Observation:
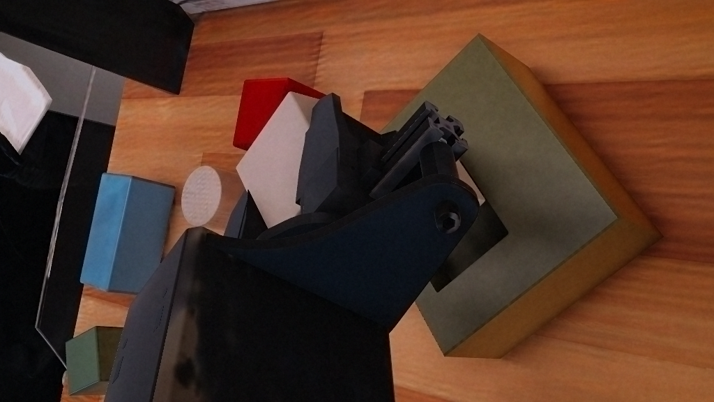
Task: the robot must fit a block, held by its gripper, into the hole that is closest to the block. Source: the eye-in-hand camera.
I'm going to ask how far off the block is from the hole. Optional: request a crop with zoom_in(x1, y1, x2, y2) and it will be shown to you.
zoom_in(180, 0, 550, 370)
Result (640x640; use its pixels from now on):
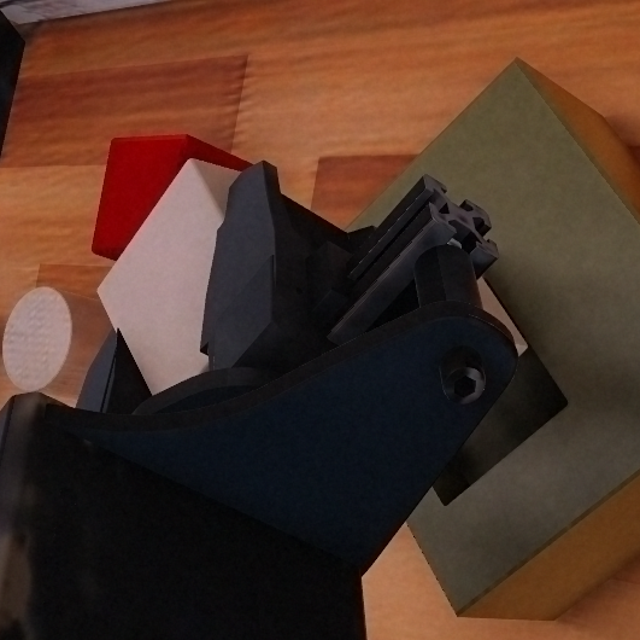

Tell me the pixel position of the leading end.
[439, 342]

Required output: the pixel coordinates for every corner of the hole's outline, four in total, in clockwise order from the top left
[370, 381], [485, 276], [569, 403], [442, 509]

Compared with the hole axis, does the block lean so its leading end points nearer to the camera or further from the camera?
nearer

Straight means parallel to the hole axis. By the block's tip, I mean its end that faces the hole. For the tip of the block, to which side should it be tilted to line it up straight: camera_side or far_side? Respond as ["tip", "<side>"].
["tip", "far_side"]

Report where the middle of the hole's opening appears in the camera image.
[463, 392]

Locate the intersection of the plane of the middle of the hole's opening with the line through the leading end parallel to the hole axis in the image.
[468, 352]

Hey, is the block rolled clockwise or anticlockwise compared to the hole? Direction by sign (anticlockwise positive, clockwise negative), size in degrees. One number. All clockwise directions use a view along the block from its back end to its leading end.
1

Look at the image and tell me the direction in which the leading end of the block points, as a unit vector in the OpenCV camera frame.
[0.72, 0.11, 0.68]

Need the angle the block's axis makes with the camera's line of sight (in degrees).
41

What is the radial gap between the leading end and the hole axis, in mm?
8
